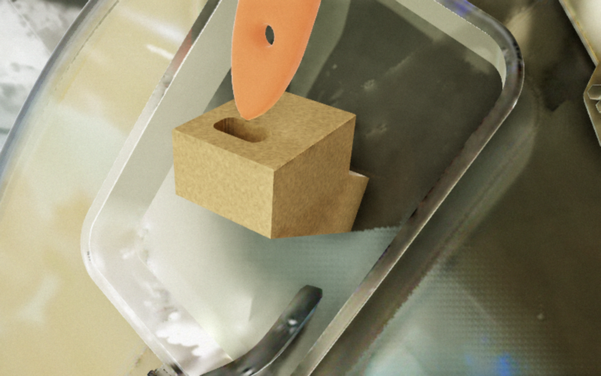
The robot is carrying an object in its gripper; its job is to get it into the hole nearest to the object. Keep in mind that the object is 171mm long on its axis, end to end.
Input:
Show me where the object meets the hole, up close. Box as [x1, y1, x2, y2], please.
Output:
[160, 0, 370, 210]
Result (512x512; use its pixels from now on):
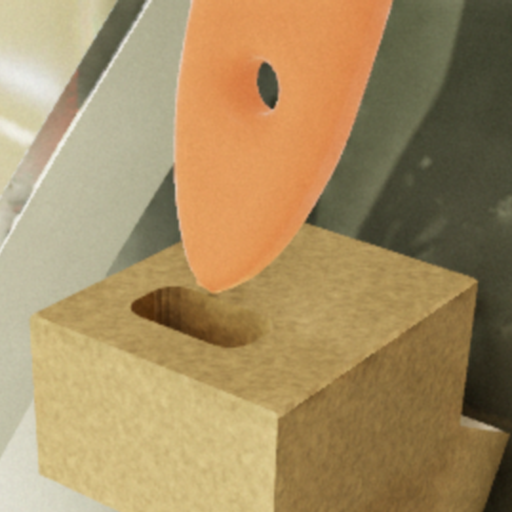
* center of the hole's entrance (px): (201, 315)
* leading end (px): (216, 286)
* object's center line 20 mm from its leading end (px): (255, 134)
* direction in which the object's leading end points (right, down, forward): [-0.27, 0.83, 0.49]
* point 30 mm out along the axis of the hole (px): (204, 75)
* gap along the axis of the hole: 2.6 mm
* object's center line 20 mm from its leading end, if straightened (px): (219, 130)
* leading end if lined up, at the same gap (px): (201, 296)
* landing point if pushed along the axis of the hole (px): (216, 305)
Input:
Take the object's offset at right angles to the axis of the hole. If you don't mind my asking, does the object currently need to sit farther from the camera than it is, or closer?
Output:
closer
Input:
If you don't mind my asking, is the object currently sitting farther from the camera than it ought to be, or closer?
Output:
farther
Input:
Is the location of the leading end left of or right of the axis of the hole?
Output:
right
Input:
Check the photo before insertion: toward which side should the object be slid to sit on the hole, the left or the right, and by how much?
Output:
The left, 1.9 mm
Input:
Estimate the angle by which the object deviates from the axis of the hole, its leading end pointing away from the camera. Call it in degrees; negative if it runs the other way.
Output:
-1
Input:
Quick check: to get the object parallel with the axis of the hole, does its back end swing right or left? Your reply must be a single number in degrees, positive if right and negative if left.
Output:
-12
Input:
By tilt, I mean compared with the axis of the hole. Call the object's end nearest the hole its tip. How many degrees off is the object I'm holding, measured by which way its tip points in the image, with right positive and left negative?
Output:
-12°
